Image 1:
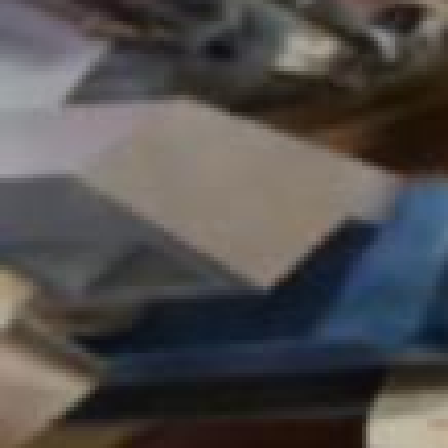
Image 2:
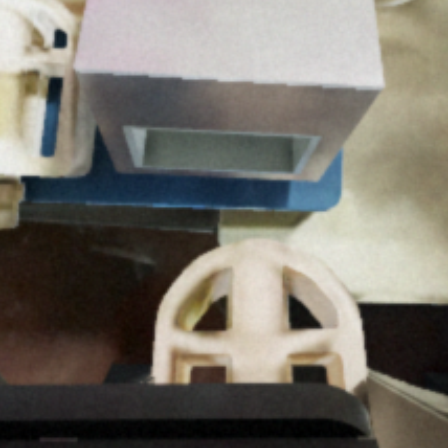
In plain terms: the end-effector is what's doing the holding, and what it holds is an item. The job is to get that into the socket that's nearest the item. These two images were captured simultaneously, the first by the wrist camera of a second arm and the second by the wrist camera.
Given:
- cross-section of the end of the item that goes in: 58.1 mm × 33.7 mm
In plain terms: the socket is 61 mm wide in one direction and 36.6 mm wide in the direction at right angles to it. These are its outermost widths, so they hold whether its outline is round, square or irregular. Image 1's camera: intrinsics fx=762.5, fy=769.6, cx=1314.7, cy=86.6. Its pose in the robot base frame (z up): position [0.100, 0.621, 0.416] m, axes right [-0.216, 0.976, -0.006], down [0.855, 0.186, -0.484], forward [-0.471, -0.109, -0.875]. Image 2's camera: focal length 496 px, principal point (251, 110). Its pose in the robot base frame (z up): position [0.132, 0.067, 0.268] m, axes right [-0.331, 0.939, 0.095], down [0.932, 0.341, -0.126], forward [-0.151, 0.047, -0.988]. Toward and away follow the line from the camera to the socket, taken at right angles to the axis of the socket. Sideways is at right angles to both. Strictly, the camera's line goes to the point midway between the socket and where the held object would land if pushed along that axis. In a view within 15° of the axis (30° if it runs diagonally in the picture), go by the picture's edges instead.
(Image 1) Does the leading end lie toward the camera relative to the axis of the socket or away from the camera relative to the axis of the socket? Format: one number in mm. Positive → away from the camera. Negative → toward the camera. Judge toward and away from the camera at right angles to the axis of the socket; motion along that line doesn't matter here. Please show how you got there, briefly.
Image 1: leading end at (39, 334), socket at (106, 264)
Image 2: leading end at (256, 254), socket at (221, 153)
Let g be the gap along the axis, d the offset away from image 1's camera, and s the offset downward in image 1
s ≈ 5.0 mm
In image 1 it looks 29.1 mm out along the axis: 0.93 g + 0.37 d = 29.1
In image 2 it looks 13.5 mm across the axis (right is positive): -0.91 d + 0.42 s = 13.5
Solving: g = 36.3 mm, d = -12.5 mm
Answer: -12.5
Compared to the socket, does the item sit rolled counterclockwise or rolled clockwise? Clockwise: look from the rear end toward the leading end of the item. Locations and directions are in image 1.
counterclockwise
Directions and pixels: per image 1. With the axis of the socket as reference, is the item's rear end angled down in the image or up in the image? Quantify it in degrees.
up, 5°
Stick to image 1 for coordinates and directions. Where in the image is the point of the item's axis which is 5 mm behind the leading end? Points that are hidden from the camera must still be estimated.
(23, 345)
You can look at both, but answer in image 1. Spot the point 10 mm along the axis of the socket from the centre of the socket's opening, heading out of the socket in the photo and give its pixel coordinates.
(80, 283)
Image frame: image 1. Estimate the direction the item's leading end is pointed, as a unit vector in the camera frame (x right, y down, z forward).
[-0.08, -0.59, 0.81]
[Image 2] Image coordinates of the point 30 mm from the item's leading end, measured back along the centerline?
(258, 352)
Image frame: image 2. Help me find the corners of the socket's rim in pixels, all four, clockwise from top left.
(131, 128), (312, 137), (293, 173), (142, 166)
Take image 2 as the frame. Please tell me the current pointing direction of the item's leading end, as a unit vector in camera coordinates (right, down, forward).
[-0.01, -0.85, 0.53]
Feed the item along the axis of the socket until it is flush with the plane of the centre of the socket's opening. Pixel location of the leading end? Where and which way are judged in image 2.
(257, 153)
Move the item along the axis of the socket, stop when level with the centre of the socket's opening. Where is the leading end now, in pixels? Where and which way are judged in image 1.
(134, 260)
